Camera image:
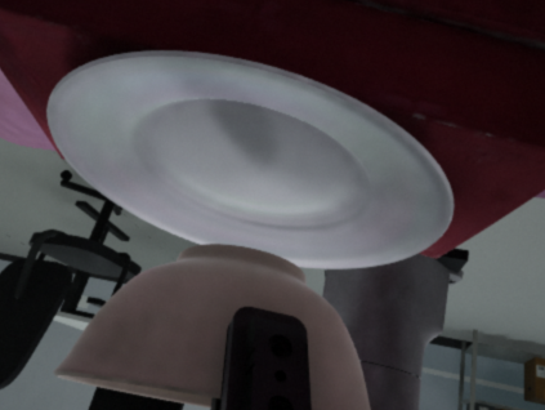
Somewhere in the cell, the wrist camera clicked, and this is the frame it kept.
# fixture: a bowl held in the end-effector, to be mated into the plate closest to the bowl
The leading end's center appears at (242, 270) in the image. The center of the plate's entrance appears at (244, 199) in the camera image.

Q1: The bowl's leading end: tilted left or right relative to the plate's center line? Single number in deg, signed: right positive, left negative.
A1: -4

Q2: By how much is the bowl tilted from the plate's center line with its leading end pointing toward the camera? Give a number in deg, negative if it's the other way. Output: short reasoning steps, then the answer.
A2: If it were straight, the bowl would be seen about 75° from end-on
It's seen about 71° from end-on
Its rear end leans 75 - 71 = 4° toward the camera, so its leading end points away from the camera
Final answer: -4

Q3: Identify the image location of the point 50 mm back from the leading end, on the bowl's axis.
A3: (219, 391)

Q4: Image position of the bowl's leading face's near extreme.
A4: (249, 247)

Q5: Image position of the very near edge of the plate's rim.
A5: (272, 77)

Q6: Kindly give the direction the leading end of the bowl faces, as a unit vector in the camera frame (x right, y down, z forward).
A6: [0.15, -0.89, 0.43]

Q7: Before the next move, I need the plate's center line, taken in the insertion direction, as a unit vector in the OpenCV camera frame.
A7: [0.23, -0.89, 0.38]

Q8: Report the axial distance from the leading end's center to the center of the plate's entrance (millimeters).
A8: 32.8 mm

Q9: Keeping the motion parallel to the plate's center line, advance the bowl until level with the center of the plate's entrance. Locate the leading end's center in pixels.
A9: (260, 204)
